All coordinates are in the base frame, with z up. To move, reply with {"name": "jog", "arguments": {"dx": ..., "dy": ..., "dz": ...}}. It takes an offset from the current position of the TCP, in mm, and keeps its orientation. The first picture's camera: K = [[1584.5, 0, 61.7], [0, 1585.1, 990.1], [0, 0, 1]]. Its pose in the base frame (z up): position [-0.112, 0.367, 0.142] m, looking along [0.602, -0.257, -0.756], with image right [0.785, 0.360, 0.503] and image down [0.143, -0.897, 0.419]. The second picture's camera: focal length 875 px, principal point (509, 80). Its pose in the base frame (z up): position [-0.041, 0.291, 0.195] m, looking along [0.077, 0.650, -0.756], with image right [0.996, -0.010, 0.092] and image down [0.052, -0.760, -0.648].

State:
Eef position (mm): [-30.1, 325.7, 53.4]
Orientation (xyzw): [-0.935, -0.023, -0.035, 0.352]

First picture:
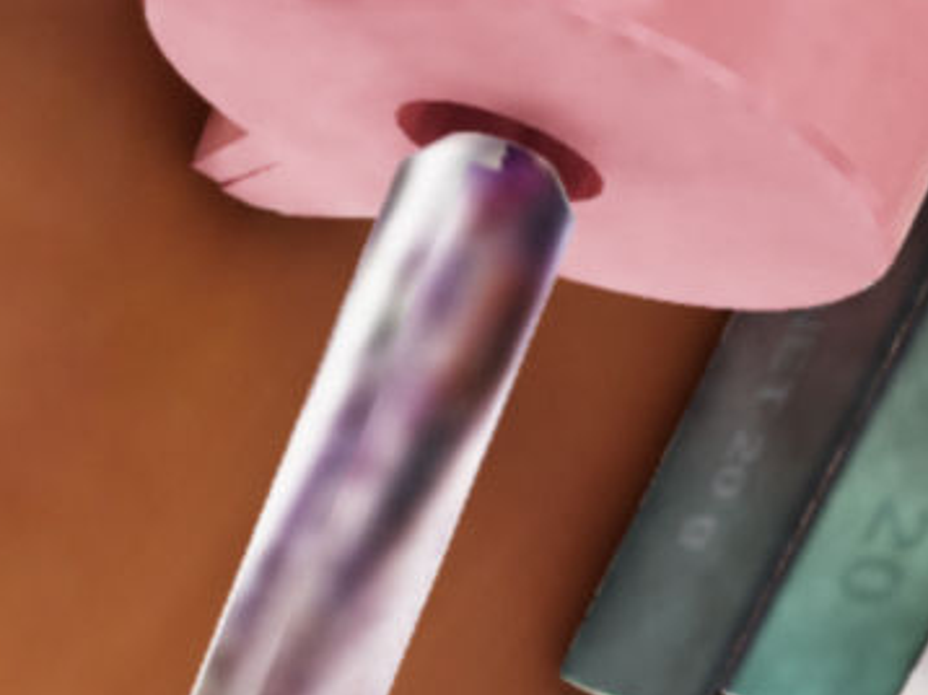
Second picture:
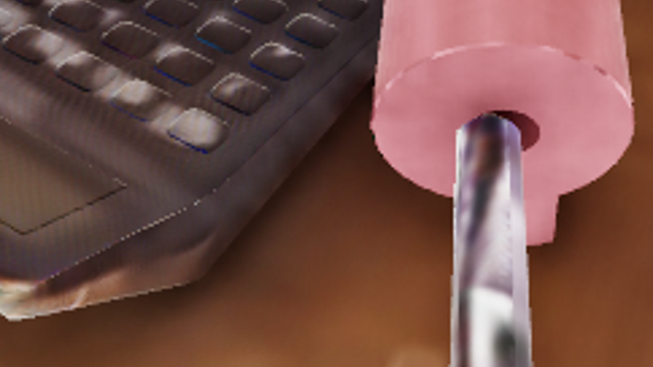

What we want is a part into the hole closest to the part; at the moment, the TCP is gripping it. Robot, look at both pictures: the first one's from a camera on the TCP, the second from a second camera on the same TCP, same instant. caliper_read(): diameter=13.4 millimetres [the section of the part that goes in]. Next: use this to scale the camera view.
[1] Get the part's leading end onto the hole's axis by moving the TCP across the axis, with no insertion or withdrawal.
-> {"name": "jog", "arguments": {"dx": 3.3, "dy": 0.0, "dz": -4.2}}
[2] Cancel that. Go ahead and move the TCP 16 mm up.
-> {"name": "jog", "arguments": {"dx": 0.0, "dy": 0.0, "dz": 16.0}}
